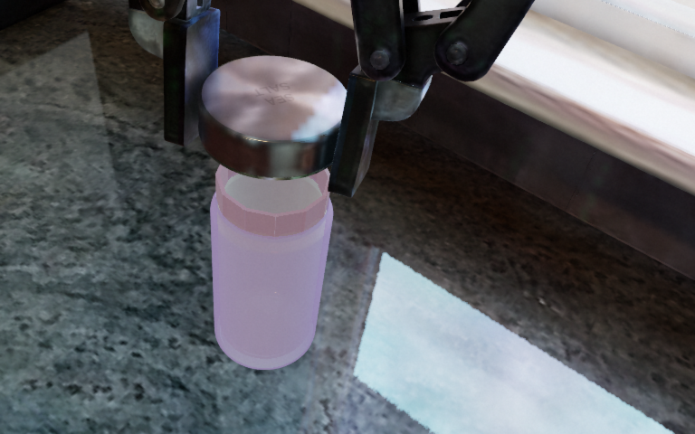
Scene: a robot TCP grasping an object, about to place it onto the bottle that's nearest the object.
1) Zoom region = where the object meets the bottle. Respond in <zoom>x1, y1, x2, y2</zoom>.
<zoom>180, 40, 400, 260</zoom>
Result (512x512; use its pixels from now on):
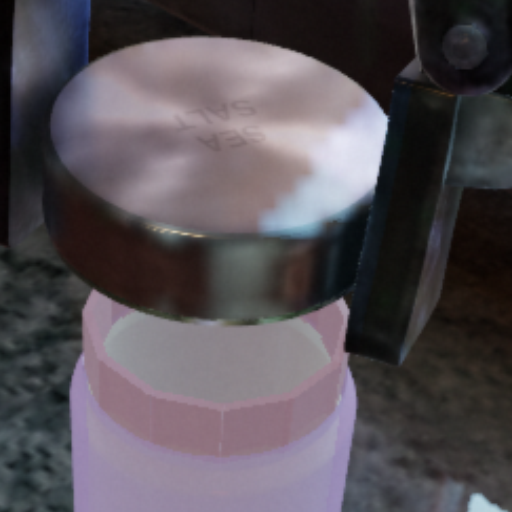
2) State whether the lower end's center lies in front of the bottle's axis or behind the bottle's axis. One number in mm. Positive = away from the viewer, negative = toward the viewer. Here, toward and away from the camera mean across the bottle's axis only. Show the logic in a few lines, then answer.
Lower end at (217, 215), bottle at (220, 315)
Gap along the axis ≈ 21.4 mm
Pushed straight on, it lands at (211, 335)
Its miss has a component of 20.8 px toward the viewer
Scale that way ≈ 4.67 px/mm
Offset = 20.8 / 4.67 = 4.5 mm
Answer: -4.5
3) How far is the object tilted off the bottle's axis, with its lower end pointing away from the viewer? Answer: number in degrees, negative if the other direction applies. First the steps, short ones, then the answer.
If it were straight, the object would be seen about 52° from end-on
It's seen about 52° from end-on
Its rear end leans 52 - 52 = 0°
Answer: 0
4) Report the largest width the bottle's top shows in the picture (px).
267
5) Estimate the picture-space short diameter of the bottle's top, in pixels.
175
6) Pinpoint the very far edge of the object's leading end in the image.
(223, 119)
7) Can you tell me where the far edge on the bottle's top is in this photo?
(224, 231)
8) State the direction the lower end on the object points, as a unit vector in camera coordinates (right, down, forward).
[-0.13, 0.70, 0.70]
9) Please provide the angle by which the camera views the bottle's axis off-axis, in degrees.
48
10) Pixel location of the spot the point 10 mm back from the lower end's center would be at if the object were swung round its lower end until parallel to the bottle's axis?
(221, 153)
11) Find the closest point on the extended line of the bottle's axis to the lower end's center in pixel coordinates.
(227, 195)
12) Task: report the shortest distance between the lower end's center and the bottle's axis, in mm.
4.6
